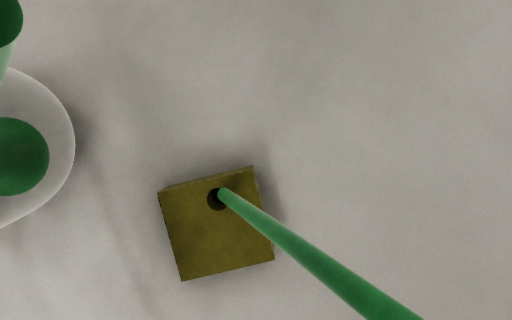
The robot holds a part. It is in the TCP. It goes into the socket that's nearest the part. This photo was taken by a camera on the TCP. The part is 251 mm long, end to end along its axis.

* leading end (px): (223, 194)
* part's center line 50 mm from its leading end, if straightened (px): (211, 216)
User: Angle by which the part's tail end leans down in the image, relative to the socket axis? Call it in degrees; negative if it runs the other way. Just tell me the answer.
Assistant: 0.5
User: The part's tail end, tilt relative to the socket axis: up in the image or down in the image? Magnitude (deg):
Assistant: down, 0.5 deg
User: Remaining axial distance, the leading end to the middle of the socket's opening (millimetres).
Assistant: Can't tell exactly from nearly end-on: about 0 to 20 mm. A side view would settle it.
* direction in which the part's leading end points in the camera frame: [-0.33, -0.11, 0.94]
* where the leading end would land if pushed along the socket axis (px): (224, 193)
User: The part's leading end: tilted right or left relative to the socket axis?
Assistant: left
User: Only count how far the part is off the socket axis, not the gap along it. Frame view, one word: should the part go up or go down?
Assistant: down
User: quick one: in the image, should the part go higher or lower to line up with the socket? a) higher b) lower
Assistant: b
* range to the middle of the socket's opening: 23.1 cm
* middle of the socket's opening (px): (217, 199)
